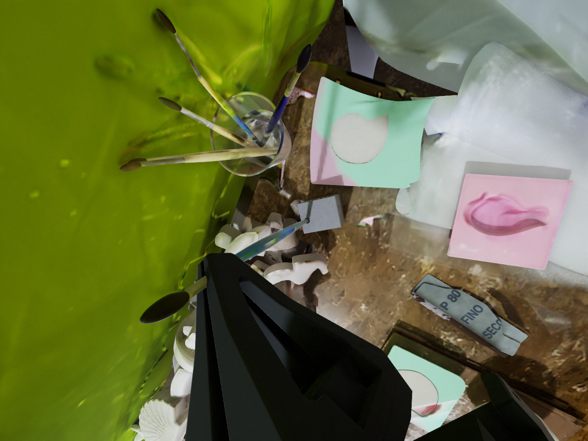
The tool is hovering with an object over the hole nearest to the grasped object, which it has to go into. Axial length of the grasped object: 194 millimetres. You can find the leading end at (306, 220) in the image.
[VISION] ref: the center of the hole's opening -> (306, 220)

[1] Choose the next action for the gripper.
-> It's lined up and straight, so push it straight in.

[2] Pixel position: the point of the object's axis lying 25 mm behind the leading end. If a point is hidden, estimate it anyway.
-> (301, 224)

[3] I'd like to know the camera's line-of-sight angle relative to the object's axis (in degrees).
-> 15

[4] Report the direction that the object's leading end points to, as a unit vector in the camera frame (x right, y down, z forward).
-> [0.27, -0.13, 0.95]

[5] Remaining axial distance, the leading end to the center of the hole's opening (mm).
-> Hard to tell from this far: roughly 0 to 15 mm. A closer look would settle it.

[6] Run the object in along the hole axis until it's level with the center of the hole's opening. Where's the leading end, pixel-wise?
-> (307, 220)
